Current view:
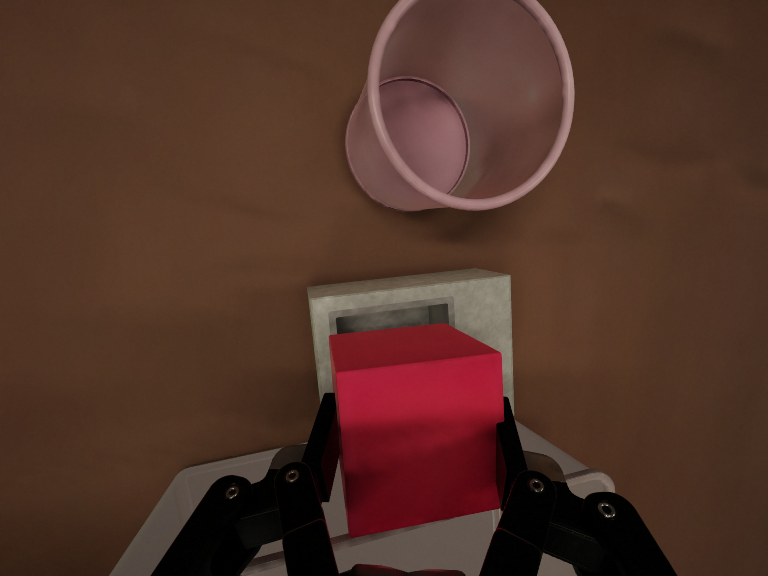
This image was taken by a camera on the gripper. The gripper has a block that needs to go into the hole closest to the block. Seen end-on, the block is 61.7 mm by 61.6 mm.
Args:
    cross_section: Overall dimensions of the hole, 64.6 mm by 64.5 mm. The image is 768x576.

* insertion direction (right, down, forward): [-0.23, -0.14, 0.96]
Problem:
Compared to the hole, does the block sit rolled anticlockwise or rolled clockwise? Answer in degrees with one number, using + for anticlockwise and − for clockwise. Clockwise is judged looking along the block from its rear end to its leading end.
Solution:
-1
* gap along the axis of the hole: 17.2 mm
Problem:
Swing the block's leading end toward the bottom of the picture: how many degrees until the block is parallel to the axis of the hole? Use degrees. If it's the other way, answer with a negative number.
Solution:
-3
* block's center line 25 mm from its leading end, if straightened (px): [406, 407]
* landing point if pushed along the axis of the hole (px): [384, 374]
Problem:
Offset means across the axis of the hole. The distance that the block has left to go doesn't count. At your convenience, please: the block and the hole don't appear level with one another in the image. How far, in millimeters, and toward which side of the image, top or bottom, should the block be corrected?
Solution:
Toward the top, 4.8 mm
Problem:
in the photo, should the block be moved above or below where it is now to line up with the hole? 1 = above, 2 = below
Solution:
1
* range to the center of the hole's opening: 22.2 cm
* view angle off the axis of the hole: 25 deg
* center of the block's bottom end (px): [392, 386]
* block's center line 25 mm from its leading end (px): [403, 405]
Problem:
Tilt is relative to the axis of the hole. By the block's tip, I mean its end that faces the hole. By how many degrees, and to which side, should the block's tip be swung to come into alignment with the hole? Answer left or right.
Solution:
3 degrees, left
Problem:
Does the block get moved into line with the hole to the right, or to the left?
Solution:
right
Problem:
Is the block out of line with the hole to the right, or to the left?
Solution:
left
